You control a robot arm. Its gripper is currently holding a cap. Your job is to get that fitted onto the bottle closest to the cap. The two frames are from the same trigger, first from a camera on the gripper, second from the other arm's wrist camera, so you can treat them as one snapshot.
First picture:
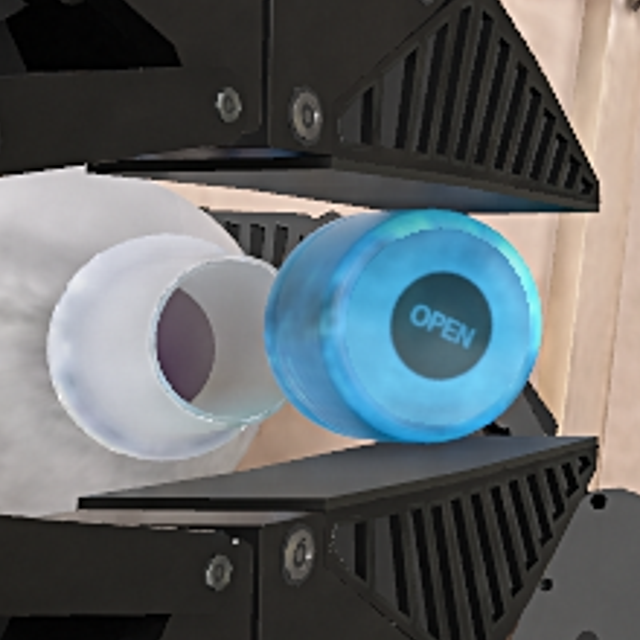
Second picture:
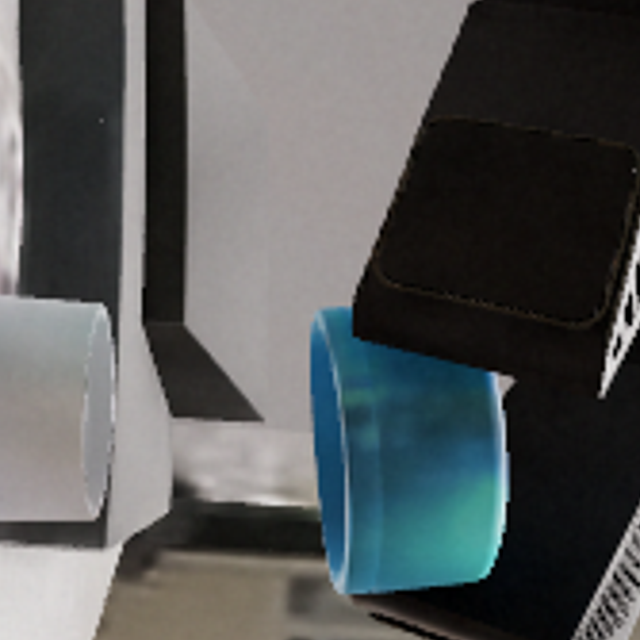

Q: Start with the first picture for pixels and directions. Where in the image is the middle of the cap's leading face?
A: (379, 325)

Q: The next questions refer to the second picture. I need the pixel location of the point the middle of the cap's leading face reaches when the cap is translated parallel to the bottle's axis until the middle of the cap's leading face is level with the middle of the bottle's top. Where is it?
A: (93, 438)

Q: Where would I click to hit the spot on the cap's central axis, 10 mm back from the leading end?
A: (416, 445)

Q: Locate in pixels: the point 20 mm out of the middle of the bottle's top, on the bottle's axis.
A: (271, 421)

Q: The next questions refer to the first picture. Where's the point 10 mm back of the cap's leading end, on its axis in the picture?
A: (415, 325)

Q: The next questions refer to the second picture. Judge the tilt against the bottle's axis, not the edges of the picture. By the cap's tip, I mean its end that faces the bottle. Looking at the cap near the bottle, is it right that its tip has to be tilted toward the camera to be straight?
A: No

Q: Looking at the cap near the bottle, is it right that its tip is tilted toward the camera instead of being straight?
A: Yes

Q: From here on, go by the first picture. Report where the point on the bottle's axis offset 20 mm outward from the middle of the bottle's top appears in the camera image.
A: (315, 331)

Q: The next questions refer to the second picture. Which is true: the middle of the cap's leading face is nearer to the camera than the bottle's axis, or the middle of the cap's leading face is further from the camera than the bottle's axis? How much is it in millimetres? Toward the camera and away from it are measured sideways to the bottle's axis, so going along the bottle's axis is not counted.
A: Nearer, 4.1 mm

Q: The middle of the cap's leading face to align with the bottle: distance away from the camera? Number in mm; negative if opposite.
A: 4.1

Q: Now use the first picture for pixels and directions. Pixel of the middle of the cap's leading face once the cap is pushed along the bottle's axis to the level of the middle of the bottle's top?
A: (266, 337)

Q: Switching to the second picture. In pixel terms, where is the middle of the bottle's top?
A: (99, 412)

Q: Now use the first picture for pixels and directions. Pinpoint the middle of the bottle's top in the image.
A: (232, 340)

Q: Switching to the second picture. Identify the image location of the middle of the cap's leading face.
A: (328, 451)

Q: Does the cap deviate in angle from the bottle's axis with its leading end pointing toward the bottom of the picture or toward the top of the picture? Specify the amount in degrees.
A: Down, 8°

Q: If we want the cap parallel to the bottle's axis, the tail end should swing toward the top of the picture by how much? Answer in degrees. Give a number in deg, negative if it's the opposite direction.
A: -8
